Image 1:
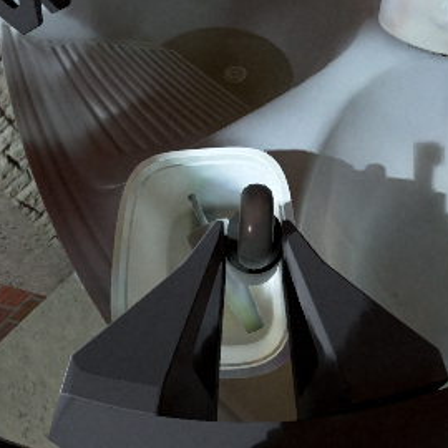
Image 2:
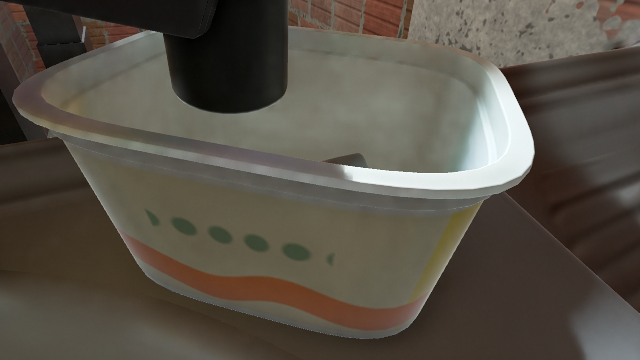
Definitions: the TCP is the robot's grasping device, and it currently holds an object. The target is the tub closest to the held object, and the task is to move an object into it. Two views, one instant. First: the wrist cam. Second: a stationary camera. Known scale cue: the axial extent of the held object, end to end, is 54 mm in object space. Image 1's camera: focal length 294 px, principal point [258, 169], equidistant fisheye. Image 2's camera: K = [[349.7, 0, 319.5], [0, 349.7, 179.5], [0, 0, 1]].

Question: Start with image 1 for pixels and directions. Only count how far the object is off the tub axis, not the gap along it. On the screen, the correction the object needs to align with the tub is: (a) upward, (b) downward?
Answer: (a) upward

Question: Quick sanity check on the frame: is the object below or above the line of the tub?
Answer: Below

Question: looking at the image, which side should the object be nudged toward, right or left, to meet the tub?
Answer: left

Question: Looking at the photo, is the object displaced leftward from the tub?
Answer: No

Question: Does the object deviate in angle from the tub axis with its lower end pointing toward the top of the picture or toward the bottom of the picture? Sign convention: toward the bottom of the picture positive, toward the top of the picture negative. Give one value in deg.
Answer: 4.7

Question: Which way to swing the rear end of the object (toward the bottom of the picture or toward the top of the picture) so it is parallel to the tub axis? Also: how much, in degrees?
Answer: 4.7 deg down

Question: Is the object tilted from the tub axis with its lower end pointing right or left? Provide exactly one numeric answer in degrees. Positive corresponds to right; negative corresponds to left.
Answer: -3.8

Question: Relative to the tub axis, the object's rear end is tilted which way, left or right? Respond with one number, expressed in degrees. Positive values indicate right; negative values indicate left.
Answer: 3.8
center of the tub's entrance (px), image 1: [199, 253]
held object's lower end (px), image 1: [252, 260]
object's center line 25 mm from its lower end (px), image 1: [253, 240]
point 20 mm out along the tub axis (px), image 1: [189, 242]
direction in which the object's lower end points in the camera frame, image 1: [-0.05, 0.56, 0.83]
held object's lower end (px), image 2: [231, 86]
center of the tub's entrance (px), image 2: [289, 69]
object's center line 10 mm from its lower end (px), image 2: [228, 39]
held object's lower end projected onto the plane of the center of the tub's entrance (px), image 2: [233, 102]
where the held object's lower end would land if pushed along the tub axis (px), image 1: [252, 261]

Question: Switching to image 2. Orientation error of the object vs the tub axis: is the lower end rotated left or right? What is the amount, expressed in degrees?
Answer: 2.5 deg left

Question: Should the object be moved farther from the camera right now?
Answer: Yes

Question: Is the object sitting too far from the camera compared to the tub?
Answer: No
